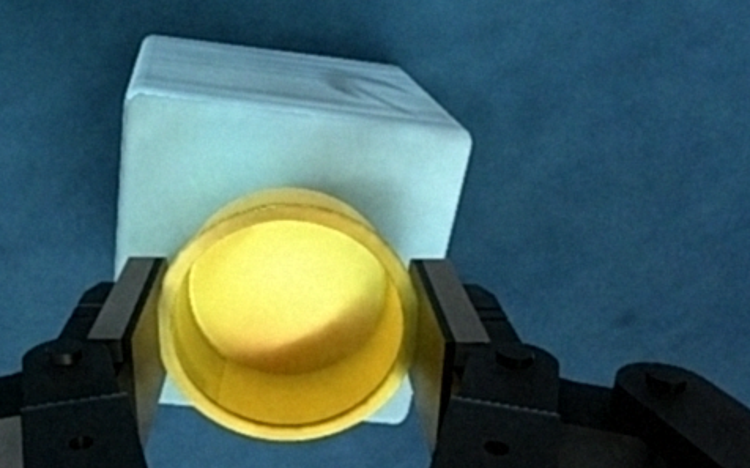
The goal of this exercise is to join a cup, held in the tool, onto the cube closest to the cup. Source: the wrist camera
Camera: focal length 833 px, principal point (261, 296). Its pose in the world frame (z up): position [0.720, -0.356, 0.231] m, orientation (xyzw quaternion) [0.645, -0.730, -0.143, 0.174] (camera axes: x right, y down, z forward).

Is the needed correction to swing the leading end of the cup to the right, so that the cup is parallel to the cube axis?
No
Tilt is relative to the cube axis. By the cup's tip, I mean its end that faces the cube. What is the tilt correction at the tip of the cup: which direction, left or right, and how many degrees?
Left, 5°
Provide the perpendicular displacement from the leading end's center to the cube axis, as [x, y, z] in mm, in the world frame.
[-3.3, 0.3, 0.0]
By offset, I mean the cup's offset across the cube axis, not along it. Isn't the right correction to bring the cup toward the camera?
No
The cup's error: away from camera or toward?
Toward the camera.
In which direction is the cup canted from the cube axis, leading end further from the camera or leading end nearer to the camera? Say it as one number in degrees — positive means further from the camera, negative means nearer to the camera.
2
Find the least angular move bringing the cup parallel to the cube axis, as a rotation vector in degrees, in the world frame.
[5, -1, 0]
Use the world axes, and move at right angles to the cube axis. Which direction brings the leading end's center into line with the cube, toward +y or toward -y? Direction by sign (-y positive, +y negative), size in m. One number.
-0.0003
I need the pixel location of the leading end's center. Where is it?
(286, 286)
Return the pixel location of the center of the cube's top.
(281, 277)
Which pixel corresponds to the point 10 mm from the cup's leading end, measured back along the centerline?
(286, 309)
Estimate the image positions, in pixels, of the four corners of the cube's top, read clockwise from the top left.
(127, 91), (478, 133), (404, 426), (106, 404)
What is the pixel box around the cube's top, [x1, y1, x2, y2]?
[106, 91, 478, 426]
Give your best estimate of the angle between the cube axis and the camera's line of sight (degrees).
25
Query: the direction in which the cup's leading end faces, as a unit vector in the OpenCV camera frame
[0.03, -0.43, 0.90]
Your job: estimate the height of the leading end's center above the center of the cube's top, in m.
0.0119
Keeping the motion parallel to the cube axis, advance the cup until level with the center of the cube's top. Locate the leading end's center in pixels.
(281, 262)
